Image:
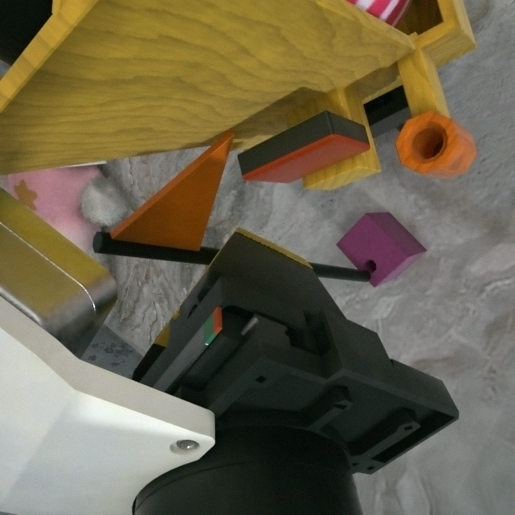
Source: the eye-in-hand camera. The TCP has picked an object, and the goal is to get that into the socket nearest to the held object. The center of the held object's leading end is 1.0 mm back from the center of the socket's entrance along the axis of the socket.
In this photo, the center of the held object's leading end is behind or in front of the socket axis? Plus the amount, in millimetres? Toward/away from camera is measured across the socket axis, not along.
behind, 4.2 mm
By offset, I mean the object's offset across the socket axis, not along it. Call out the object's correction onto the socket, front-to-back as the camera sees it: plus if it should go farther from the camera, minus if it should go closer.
-4.2 mm
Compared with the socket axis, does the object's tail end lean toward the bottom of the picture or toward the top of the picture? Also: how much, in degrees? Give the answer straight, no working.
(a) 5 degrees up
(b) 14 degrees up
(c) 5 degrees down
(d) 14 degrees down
b
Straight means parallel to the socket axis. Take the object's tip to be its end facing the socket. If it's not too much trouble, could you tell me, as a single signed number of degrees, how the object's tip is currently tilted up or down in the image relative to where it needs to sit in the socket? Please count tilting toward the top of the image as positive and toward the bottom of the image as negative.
-14°
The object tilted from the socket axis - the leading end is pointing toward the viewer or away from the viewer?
toward
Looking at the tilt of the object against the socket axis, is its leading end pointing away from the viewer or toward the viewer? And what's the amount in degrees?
toward, 4 degrees
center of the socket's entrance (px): [369, 266]
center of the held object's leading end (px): [366, 276]
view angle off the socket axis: 22 degrees
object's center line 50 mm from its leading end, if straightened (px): [335, 288]
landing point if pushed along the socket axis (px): [367, 276]
